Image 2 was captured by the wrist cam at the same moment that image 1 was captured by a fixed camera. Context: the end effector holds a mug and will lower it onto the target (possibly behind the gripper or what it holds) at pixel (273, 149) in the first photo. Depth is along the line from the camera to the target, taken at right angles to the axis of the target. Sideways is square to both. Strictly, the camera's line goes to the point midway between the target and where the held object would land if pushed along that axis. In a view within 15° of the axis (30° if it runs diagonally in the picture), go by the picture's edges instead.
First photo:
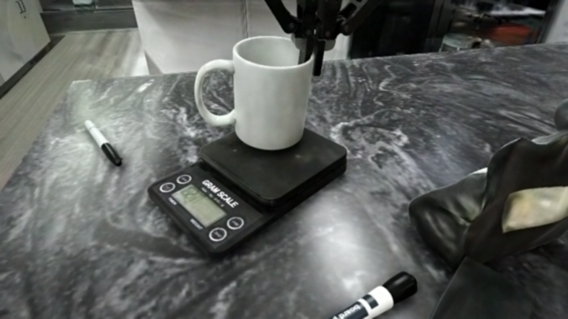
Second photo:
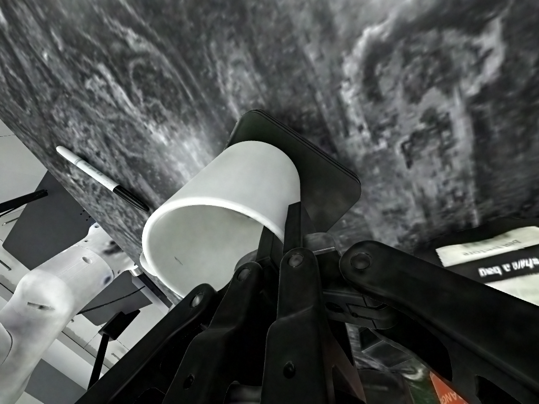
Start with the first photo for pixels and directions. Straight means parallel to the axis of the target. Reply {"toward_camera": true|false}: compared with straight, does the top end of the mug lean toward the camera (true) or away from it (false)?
{"toward_camera": true}
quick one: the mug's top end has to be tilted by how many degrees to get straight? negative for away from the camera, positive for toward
-4.6°
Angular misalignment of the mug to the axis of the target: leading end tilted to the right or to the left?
Left
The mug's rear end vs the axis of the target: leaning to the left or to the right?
Right
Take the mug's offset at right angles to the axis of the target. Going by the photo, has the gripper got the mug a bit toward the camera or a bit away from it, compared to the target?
A bit away from the camera, 25 mm.
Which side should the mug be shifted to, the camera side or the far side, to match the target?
The camera side, 25 mm.
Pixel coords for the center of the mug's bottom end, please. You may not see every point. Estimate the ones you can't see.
(269,130)
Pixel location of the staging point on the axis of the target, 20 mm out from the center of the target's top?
(273,134)
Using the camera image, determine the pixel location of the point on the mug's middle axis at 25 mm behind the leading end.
(270,111)
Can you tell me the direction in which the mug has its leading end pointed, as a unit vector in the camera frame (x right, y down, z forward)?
[-0.08, 0.77, 0.64]
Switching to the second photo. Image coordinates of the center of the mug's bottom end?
(255,184)
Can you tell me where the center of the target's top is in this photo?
(270,201)
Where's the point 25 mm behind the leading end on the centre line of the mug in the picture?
(249,198)
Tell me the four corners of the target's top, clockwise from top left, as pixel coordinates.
(244,103), (370,189), (288,270), (194,211)
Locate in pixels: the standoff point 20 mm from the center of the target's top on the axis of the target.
(265,212)
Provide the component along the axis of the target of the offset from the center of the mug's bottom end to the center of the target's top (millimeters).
11
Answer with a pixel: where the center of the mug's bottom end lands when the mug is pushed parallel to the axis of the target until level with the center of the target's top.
(259,180)
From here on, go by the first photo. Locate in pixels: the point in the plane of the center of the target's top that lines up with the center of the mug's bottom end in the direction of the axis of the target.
(269,138)
